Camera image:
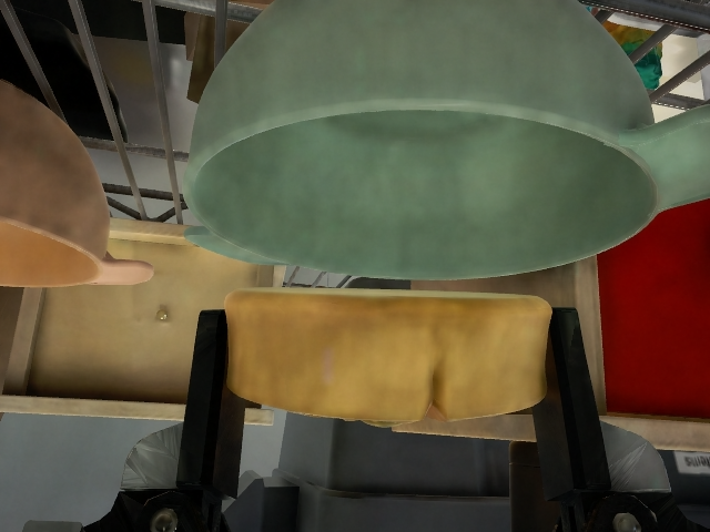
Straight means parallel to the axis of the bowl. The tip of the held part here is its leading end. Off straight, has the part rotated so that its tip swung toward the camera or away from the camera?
Toward the camera
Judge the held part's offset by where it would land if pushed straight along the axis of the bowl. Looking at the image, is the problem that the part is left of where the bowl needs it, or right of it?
It's left of it.
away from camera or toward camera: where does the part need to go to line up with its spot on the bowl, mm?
away from camera, 14.0 mm
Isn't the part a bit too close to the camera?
Yes
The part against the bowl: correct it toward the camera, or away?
away
